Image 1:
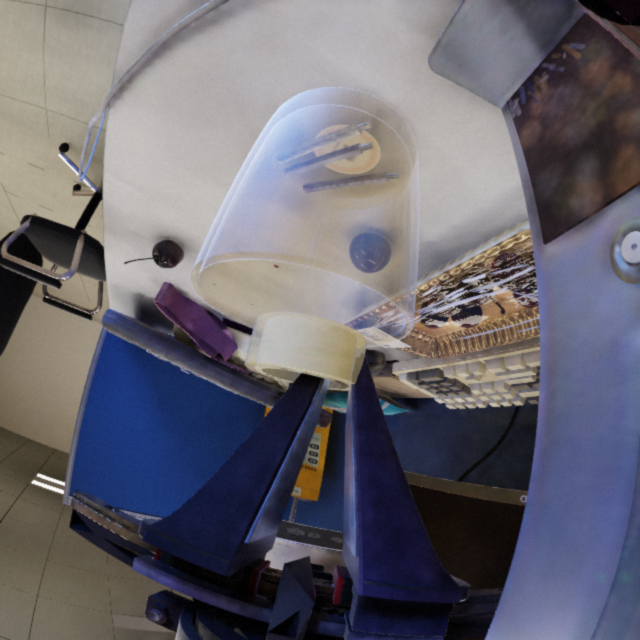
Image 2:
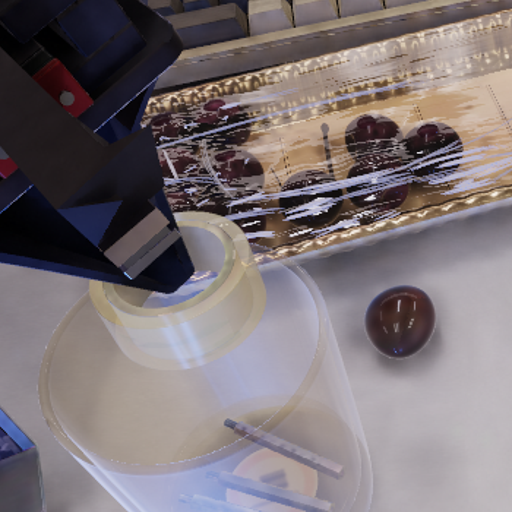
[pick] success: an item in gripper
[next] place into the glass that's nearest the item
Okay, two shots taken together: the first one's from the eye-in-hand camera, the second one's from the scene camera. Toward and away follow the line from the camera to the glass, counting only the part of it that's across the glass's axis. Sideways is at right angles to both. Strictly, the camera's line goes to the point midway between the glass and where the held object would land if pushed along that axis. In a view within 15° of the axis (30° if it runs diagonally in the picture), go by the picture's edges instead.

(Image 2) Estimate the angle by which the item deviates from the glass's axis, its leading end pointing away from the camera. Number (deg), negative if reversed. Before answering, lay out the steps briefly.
If it were straight, the item would be seen about 46° from end-on
It's seen about 46° from end-on
Its rear end leans 46 - 46 = 0°
Final answer: 0
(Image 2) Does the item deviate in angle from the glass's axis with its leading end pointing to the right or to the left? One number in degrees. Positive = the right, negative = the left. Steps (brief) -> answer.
Leading end at (191, 310)
10 mm back along its center line: (178, 285)
If it were straight, that would be at (178, 285)
The difference has a component of 0.8 px to the right
At about 3.95 px/mm, that's 0.8 / 3.95 = 0.2 mm
Its rear end leans asin(0.2 / 10) = 1° that way, so its leading end points to the left
Final answer: -1
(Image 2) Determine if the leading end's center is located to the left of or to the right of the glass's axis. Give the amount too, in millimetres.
Right, 5.8 mm
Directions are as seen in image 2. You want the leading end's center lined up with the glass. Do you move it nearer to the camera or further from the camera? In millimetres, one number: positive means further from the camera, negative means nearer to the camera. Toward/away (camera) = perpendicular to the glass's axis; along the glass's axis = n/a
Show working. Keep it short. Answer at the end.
Image 2: leading end at (191, 310), glass at (184, 343)
Image 1: leading end at (310, 332), glass at (299, 312)
Let g be the gap along the axis, d the offset away from image 2's camera, and s the offset to the right in image 2
s ≈ 5.8 mm
In image 2 it looks 7.1 mm out along the axis: 0.69 g + 0.72 d - 0.01 s = 7.1
In image 1 it looks 5.8 mm across the axis (right is positive): 1.0 d + 0.03 s = 5.8
Solving: g = 4.5 mm, d = 5.6 mm
Final answer: -5.6
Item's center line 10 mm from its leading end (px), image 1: (305, 359)
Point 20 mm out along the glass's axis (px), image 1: (286, 367)
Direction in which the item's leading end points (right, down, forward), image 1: [0.19, -0.93, 0.30]
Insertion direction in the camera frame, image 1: [0.20, -0.92, 0.32]
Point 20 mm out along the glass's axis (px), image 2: (156, 294)
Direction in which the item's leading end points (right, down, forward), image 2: [0.09, 0.63, 0.77]
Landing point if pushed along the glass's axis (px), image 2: (196, 320)
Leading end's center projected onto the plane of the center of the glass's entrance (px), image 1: (313, 321)
